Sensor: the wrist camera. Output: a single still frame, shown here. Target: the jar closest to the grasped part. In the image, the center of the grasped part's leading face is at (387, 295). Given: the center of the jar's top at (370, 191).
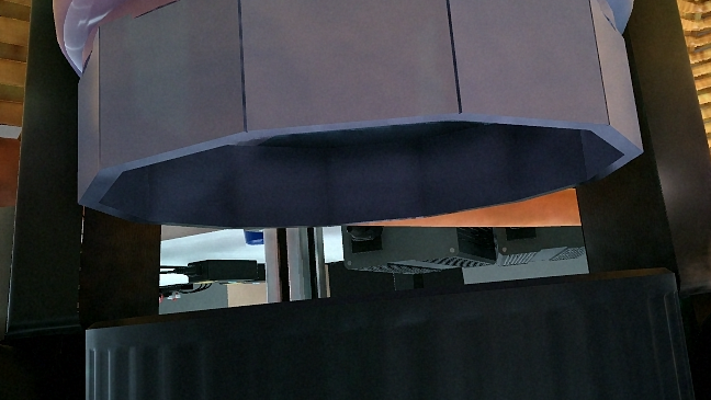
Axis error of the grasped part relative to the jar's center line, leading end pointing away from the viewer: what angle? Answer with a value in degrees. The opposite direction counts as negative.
-1
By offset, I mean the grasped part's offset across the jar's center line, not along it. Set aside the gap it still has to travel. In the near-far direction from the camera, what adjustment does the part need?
Move it nearer the camera.
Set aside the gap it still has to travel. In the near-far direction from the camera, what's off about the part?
It's too far from the camera.
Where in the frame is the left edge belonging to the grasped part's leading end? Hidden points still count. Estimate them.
(109, 322)
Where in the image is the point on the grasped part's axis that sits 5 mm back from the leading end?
(392, 349)
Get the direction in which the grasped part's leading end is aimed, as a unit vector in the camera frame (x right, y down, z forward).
[-0.09, -0.98, 0.19]
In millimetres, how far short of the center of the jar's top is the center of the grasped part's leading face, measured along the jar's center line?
8.8 mm
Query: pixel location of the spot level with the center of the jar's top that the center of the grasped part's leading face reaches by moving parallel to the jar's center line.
(379, 204)
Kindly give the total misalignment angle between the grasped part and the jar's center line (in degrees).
1
